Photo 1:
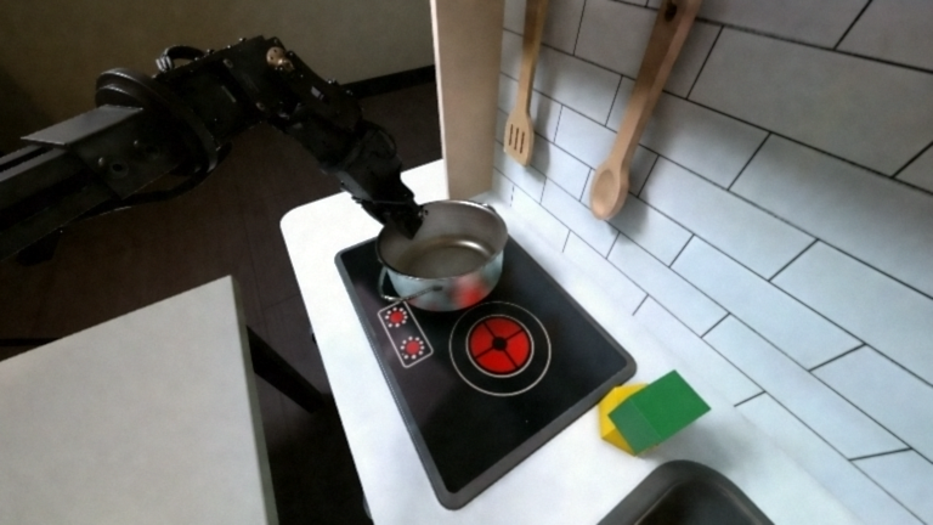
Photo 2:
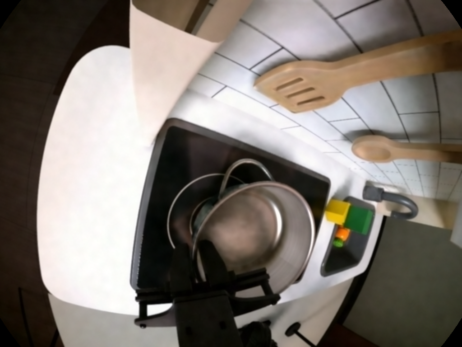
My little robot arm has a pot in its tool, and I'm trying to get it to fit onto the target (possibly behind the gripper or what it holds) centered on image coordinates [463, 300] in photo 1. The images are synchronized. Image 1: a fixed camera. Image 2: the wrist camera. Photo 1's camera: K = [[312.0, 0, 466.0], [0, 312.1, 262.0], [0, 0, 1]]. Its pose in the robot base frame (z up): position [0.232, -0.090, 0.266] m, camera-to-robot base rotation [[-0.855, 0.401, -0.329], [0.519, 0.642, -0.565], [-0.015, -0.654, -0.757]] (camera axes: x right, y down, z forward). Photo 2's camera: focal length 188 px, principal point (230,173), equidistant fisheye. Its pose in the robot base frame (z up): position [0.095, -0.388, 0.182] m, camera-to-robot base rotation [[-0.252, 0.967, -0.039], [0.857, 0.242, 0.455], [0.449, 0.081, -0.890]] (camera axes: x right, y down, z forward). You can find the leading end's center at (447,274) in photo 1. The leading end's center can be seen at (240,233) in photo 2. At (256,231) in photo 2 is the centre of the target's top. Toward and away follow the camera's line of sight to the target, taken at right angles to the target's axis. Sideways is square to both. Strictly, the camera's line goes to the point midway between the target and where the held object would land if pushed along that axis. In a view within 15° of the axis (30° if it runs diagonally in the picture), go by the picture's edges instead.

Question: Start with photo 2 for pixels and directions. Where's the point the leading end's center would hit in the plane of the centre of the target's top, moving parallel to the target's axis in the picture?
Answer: (235,229)

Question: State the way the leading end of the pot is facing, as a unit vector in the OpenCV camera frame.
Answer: [-0.33, -0.03, 0.95]

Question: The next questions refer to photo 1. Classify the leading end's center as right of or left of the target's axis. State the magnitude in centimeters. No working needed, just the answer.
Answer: 1.42 cm left

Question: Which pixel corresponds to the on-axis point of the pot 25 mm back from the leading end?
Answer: (444,255)

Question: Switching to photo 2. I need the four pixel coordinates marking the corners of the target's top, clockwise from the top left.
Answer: (169,123), (329,183), (299,280), (136,288)

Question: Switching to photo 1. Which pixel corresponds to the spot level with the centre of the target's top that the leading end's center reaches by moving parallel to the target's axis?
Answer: (448,281)

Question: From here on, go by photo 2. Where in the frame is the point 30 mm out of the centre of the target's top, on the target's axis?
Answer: (271,239)

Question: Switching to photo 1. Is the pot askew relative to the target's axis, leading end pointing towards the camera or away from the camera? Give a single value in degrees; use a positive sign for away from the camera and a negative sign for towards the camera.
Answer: -8

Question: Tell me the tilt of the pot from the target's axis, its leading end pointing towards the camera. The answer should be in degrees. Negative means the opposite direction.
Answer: 8

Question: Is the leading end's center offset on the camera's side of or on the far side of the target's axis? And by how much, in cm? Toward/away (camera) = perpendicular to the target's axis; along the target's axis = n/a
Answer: 2.64 cm to the far side

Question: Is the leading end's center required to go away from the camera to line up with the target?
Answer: no

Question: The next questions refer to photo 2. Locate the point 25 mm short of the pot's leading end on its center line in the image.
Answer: (250,241)

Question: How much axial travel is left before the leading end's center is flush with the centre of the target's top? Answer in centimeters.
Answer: 1.14 cm

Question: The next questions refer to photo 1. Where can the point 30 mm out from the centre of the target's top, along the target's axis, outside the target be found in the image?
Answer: (463,282)
